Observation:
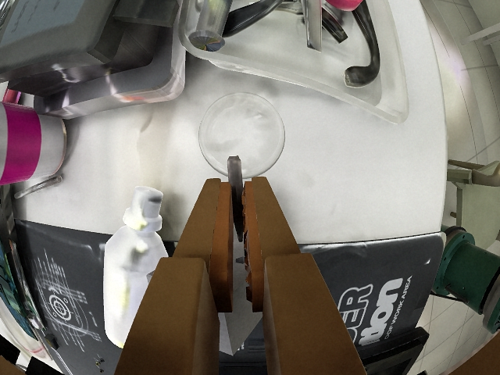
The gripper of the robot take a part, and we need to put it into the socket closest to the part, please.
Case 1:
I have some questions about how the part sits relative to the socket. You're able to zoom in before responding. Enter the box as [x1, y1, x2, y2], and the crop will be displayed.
[170, 120, 370, 320]
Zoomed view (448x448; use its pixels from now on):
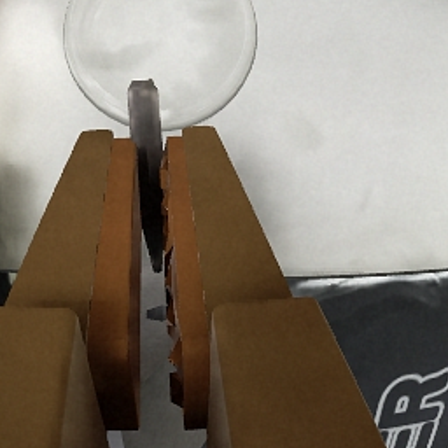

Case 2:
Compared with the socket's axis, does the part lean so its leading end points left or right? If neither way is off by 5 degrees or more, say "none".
none

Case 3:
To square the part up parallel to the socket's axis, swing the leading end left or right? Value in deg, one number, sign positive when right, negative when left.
1

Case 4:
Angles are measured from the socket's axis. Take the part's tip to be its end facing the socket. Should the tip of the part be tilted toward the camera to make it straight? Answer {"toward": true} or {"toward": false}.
{"toward": true}

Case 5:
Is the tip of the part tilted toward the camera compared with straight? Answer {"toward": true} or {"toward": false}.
{"toward": false}

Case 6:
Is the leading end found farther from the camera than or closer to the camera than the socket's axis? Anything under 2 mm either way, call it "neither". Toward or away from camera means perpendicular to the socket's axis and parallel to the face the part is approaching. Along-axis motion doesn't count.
closer

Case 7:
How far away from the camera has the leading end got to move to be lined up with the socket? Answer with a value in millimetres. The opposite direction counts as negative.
5.5
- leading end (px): (157, 270)
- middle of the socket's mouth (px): (162, 313)
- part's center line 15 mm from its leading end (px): (148, 166)
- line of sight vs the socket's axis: 63 degrees
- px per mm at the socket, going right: 6.4
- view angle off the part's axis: 63 degrees
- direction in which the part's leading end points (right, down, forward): [0.06, 0.97, 0.23]
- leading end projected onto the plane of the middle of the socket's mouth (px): (163, 329)
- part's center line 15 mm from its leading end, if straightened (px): (147, 164)
